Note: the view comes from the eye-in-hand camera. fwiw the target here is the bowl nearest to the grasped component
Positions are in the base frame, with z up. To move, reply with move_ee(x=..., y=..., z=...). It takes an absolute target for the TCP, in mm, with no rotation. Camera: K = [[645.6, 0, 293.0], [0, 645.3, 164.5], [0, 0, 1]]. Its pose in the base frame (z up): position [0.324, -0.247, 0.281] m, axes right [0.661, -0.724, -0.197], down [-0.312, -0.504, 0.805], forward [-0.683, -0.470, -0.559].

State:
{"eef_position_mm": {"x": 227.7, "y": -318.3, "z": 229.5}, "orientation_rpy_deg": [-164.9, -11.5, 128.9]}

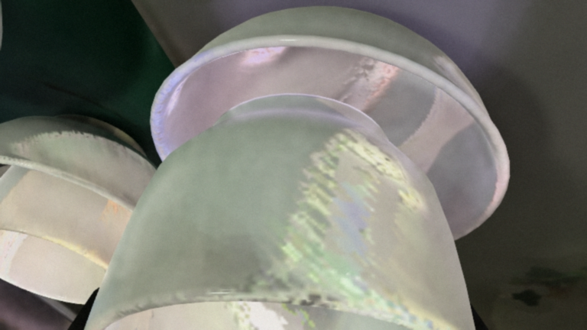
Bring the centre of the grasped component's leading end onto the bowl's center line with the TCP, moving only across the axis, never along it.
move_ee(x=220.3, y=-331.5, z=229.5)

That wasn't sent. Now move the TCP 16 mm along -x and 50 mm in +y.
move_ee(x=211.7, y=-268.3, z=229.5)

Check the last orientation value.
[-164.9, -11.5, 128.9]
